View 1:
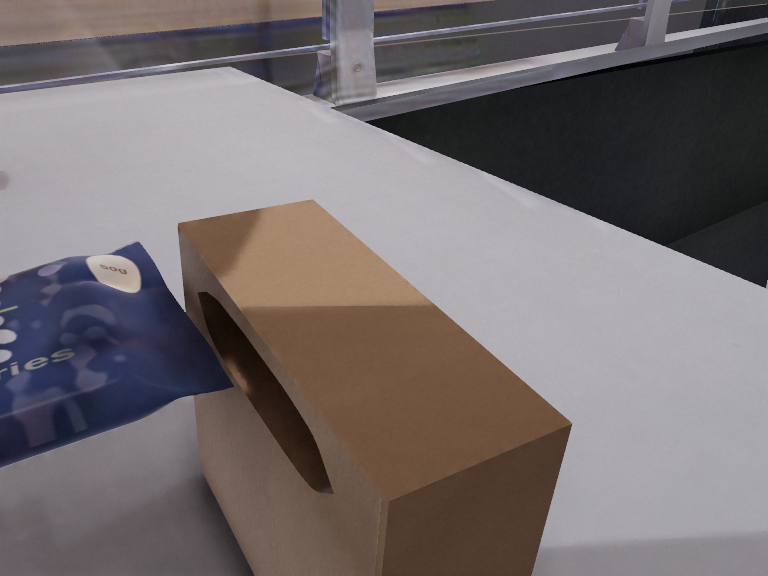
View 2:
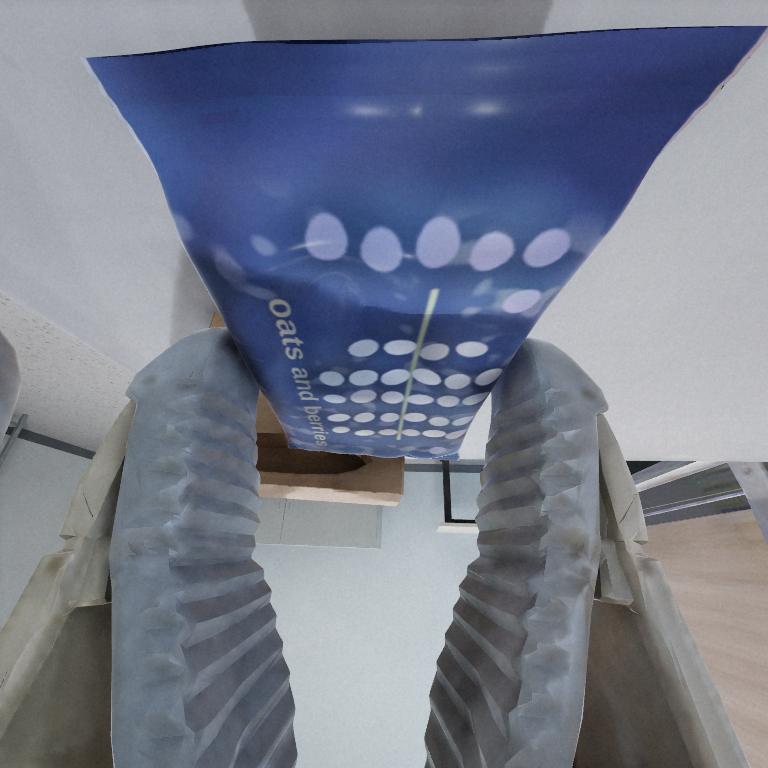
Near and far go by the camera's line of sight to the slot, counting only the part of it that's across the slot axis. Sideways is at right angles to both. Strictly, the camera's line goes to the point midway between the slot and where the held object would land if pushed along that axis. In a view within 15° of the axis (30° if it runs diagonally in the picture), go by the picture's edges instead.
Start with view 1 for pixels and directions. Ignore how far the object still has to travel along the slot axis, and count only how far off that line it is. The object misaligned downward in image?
No
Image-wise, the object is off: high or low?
High
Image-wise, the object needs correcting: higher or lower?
Lower
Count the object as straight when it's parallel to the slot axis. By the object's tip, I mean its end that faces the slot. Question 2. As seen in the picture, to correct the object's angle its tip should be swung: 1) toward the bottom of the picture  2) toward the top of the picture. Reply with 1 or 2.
1
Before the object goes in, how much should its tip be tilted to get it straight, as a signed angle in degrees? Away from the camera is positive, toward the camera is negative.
+2°
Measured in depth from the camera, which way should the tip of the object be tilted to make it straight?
Away from the camera
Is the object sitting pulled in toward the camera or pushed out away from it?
Pushed out away from the camera, 28.2 mm.
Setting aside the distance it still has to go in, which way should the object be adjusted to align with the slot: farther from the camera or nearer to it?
Nearer
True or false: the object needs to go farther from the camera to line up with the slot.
False
